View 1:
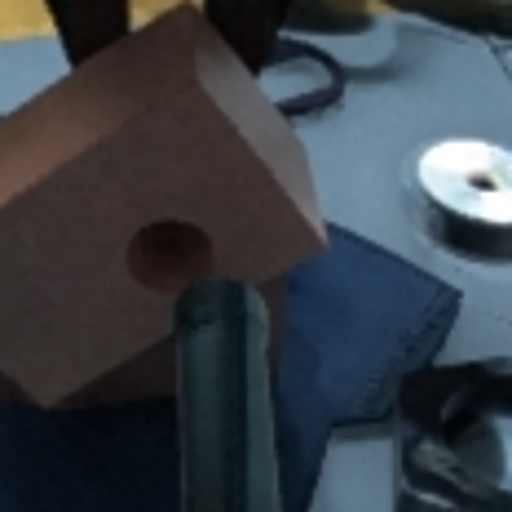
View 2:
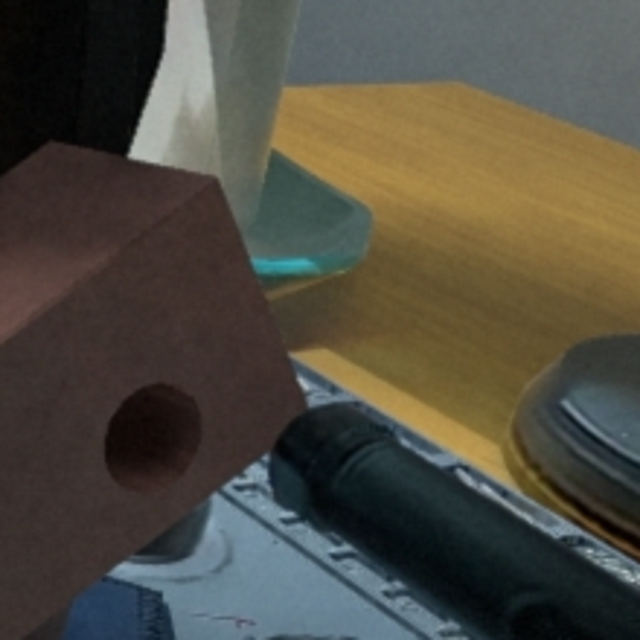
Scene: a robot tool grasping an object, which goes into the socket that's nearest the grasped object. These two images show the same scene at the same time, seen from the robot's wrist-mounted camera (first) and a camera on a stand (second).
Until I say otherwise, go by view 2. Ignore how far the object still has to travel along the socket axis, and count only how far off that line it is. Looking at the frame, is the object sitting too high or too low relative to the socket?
Too high
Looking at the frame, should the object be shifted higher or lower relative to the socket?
Lower
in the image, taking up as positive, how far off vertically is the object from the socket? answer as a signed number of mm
+5 mm
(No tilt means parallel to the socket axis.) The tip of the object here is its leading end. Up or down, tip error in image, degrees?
Up 7°
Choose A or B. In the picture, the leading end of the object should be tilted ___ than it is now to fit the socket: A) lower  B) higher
A
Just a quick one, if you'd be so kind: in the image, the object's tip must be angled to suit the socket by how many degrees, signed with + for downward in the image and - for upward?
+7°
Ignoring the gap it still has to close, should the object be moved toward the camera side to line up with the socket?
Yes
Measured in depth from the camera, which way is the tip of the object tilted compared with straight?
Toward the camera
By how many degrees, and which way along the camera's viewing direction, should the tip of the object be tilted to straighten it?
3° away from the camera
